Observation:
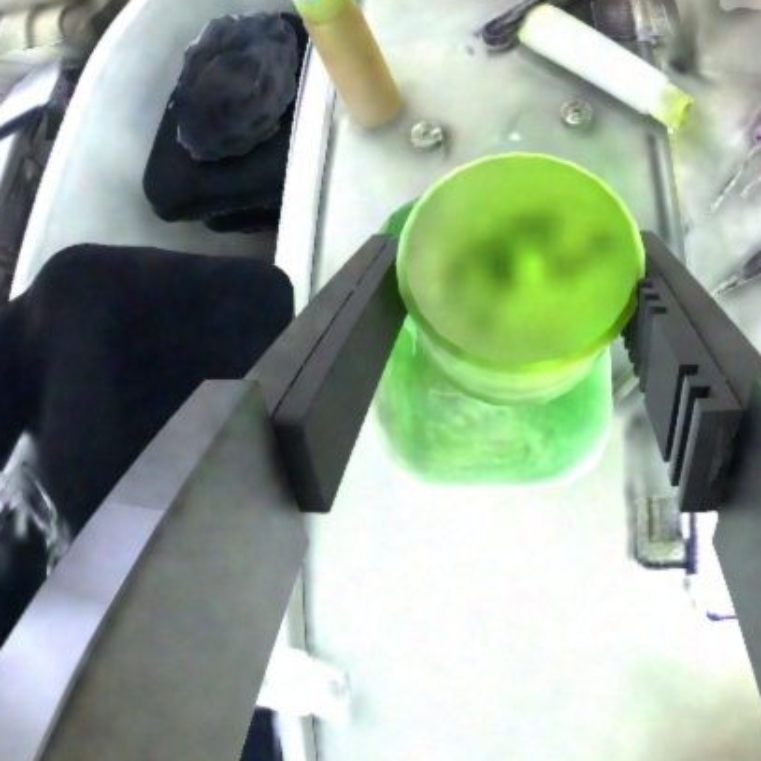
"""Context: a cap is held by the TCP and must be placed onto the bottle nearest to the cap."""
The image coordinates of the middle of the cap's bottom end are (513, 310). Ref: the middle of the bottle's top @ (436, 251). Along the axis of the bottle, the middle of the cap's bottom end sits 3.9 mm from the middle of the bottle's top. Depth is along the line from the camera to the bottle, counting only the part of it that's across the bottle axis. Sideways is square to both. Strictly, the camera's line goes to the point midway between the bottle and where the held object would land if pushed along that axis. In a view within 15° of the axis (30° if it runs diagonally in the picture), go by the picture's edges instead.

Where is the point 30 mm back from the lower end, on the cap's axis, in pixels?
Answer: (508, 248)
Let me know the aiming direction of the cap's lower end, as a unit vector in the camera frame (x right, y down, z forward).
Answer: [0.02, 0.17, 0.99]
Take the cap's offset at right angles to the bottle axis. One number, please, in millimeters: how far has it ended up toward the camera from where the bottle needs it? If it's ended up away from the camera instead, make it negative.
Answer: +20 mm
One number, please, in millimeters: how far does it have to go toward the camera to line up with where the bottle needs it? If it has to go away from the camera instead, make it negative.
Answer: -20 mm
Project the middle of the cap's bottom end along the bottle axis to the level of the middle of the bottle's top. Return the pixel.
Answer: (514, 316)
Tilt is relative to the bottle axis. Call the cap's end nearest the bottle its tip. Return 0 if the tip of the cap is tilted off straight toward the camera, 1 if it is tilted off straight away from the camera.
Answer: 1
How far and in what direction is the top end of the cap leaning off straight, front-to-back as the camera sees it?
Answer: 2° toward the camera
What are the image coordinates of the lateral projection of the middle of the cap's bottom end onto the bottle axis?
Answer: (432, 243)
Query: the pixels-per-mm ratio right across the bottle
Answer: 4.9
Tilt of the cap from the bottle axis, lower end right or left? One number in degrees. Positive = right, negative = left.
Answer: -3
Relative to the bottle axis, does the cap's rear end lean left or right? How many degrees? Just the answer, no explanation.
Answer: right, 3°
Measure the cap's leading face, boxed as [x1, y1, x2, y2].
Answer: [416, 221, 610, 408]
